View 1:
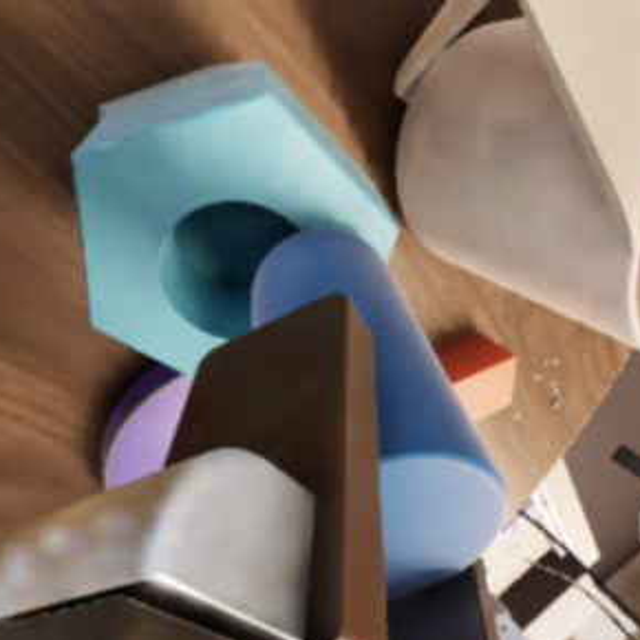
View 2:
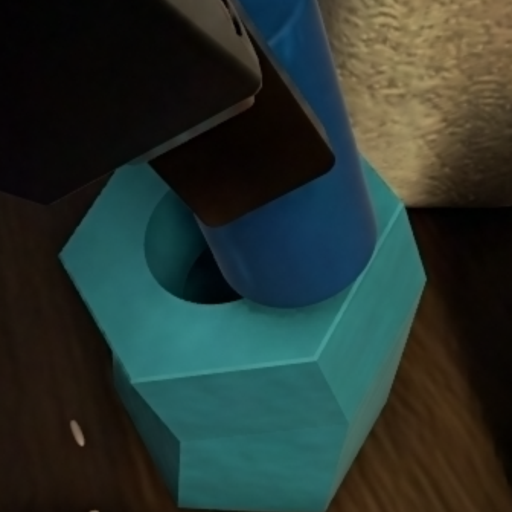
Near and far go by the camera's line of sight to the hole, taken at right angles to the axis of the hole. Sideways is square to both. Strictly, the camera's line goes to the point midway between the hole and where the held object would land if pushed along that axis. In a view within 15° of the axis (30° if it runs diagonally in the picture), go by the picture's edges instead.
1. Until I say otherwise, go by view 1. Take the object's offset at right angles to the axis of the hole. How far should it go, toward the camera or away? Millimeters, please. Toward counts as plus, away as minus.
+3.4 mm
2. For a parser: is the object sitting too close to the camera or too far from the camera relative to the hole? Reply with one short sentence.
It is too far from the camera.
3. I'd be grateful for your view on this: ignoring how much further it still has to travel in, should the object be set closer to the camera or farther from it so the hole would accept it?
closer
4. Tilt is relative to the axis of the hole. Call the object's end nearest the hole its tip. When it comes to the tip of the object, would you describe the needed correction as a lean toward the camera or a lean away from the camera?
Toward
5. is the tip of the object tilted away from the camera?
yes
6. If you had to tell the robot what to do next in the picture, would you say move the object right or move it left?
I'd say move it left.
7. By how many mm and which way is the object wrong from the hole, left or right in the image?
16.4 mm right
